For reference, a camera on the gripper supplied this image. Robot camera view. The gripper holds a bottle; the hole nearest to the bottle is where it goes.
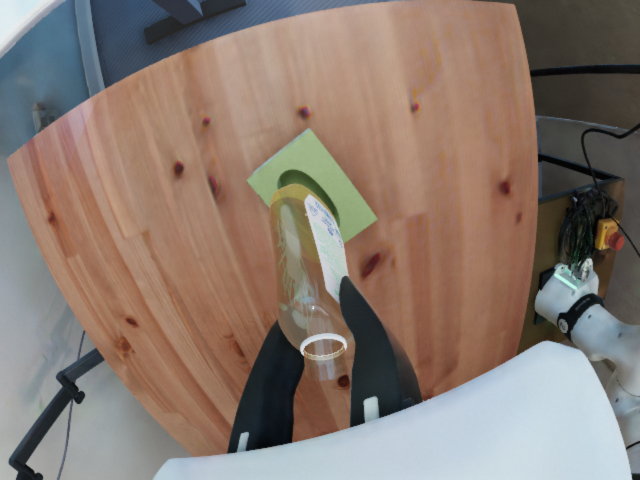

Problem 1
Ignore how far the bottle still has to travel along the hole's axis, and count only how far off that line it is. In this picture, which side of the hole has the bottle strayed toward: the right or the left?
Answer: It has strayed toward the left.

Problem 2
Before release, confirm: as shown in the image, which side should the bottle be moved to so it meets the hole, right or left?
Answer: Right

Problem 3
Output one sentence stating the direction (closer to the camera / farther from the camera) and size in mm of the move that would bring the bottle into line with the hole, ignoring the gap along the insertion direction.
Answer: Move it 1.8 mm farther from the camera.

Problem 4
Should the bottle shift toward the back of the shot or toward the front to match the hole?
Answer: Toward the back

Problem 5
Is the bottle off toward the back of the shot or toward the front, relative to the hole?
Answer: Toward the front

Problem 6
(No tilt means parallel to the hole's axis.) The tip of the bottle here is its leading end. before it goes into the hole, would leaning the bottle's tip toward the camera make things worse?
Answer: yes
